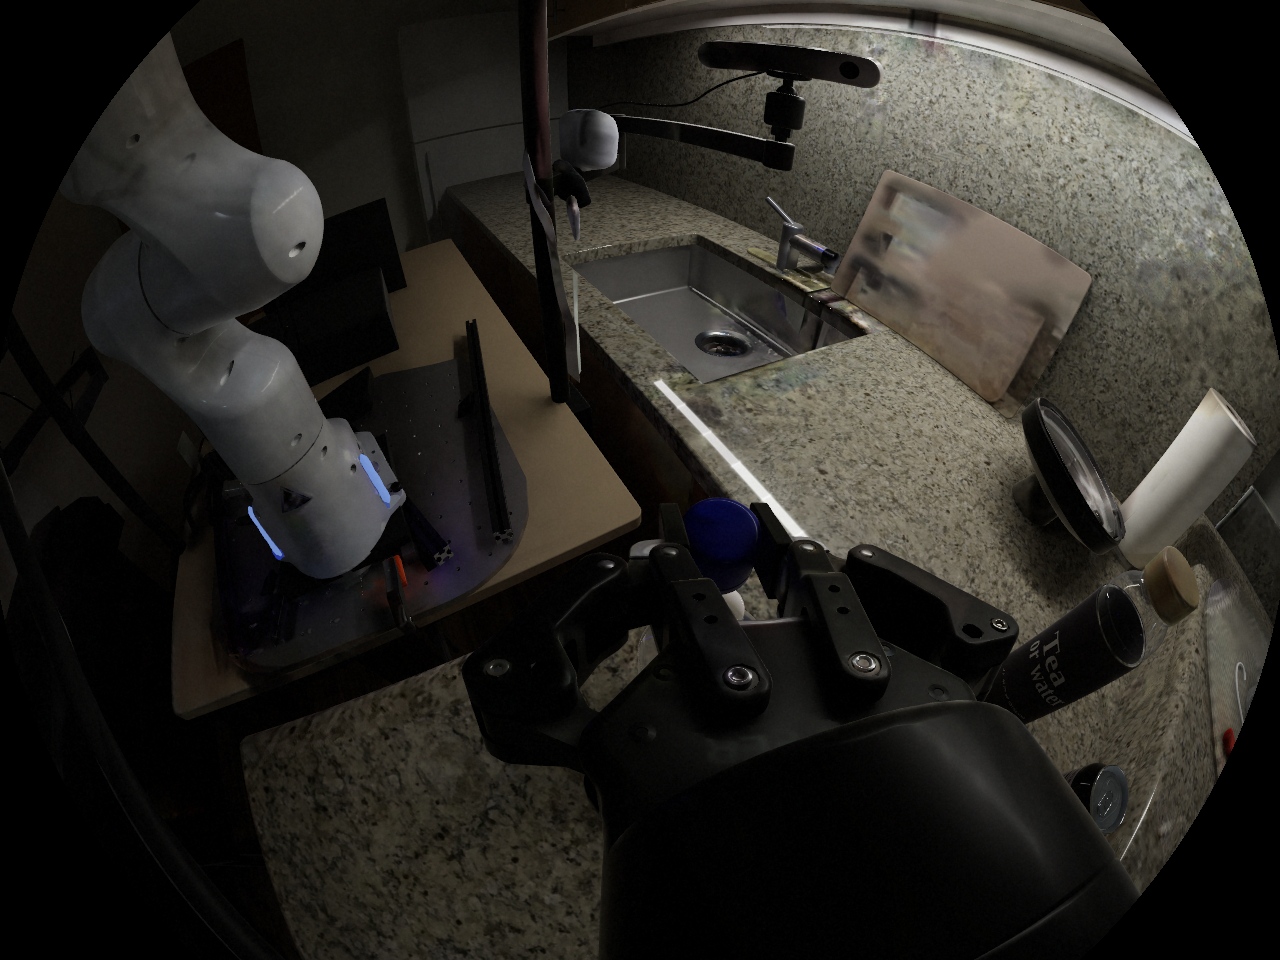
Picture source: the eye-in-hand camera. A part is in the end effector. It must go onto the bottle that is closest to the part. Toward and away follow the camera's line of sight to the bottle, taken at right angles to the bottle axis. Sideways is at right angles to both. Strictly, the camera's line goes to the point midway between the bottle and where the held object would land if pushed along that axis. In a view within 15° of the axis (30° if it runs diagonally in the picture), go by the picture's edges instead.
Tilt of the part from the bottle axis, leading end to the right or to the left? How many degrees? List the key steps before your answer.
Leading end at (714, 560)
20 mm back along its center line: (720, 532)
If it were straight, that would be at (722, 531)
The difference has a component of 0.9 px to the left
At about 2.79 px/mm, that's 0.9 / 2.79 = 0.3 mm
Its rear end leans asin(0.3 / 20) = 1° that way, so its leading end points to the right
=> right, 1°
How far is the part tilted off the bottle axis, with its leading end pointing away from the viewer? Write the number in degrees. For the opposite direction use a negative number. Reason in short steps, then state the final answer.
Leading end at (714, 560)
20 mm back along its center line: (720, 532)
If it were straight, that would be at (722, 531)
The difference has a component of 1.1 px toward the viewer
At about 2.28 px/mm, that's 1.1 / 2.28 = 0.5 mm
Its rear end leans asin(0.5 / 20) = 1° that way, so its leading end points away from the viewer
=> 1
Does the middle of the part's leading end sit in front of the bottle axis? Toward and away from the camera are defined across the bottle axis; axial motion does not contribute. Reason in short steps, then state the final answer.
Leading end at (714, 560), bottle at (717, 607)
Gap along the axis ≈ 33.5 mm
Pushed straight on, it lands at (702, 597)
Its miss has a component of 4.4 px away from the viewer
Scale that way ≈ 1.96 px/mm
Offset = 4.4 / 1.96 = 2.2 mm
=> no
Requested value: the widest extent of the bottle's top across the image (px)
55 px
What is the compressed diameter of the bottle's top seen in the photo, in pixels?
49 px
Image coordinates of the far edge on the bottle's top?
(724, 583)
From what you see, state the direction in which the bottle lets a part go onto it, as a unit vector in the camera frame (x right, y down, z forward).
[-0.01, 0.66, 0.76]
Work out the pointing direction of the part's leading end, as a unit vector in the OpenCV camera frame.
[0.01, 0.64, 0.77]
